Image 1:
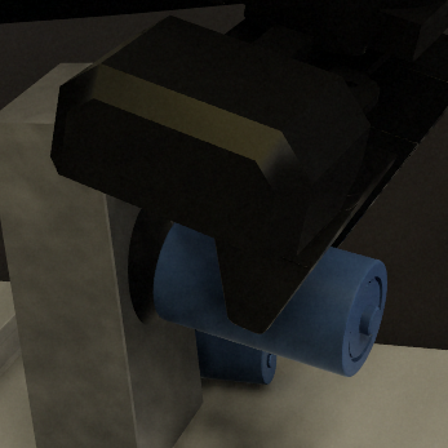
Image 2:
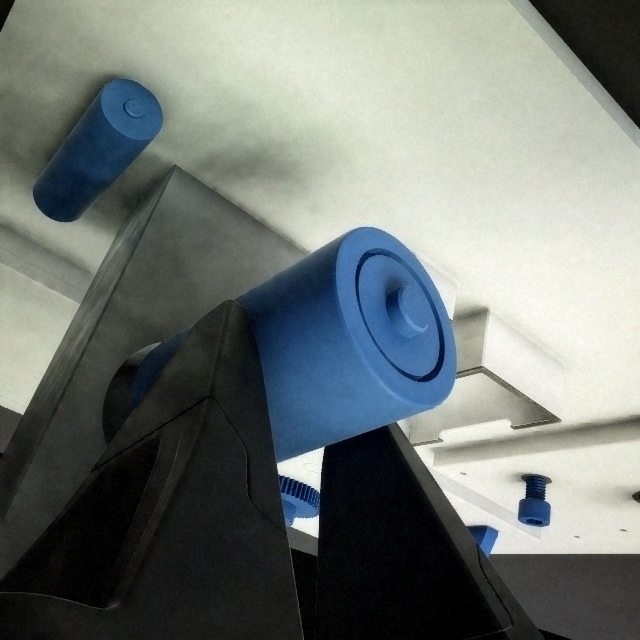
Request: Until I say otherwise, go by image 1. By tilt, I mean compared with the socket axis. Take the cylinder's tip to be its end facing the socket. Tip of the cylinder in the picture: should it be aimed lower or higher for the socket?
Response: lower

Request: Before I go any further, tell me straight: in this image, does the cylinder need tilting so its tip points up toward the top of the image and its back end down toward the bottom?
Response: No

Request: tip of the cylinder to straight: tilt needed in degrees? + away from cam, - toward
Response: -2°
